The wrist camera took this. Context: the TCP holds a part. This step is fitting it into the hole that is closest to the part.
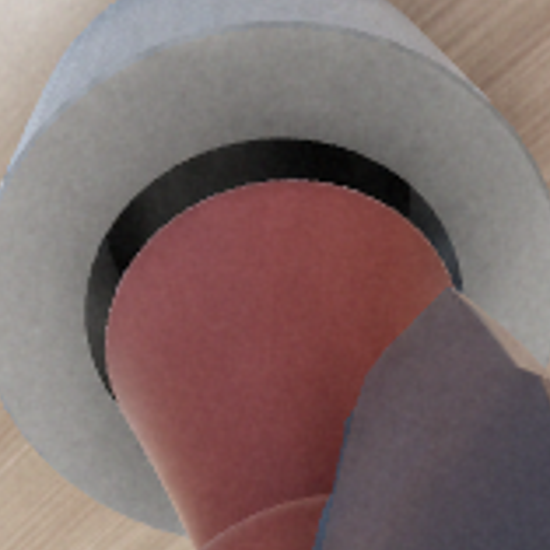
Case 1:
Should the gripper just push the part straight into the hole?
Yes. It's lined up and straight, so push it straight in.

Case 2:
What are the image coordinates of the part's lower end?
(283, 337)

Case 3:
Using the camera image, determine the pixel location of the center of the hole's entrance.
(276, 319)

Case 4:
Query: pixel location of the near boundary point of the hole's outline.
(244, 141)

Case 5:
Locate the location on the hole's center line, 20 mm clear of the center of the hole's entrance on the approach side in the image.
(292, 414)

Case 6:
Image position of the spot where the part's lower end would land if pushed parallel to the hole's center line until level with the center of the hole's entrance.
(280, 320)

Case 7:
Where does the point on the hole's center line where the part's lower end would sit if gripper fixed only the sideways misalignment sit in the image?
(279, 336)
